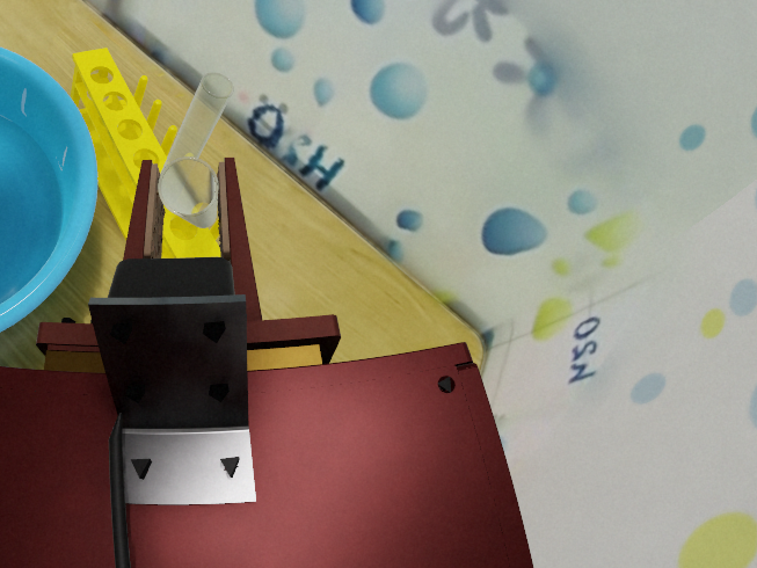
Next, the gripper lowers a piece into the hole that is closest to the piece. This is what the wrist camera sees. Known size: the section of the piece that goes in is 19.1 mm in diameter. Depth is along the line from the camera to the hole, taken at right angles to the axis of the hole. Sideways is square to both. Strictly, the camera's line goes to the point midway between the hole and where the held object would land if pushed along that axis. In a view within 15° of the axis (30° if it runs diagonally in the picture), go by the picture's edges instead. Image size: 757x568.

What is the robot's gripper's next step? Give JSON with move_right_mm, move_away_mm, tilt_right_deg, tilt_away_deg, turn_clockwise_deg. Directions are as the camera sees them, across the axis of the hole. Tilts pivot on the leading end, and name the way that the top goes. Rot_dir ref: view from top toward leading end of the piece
{"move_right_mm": -7.8, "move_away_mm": -11.9, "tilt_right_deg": 3, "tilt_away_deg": 32, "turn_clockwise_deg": 0}
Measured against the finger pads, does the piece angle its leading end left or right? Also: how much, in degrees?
0°
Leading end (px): (203, 215)
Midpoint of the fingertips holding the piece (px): (189, 183)
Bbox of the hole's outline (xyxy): [169, 214, 197, 240]
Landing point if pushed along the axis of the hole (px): (199, 221)
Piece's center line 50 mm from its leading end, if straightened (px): (225, 180)
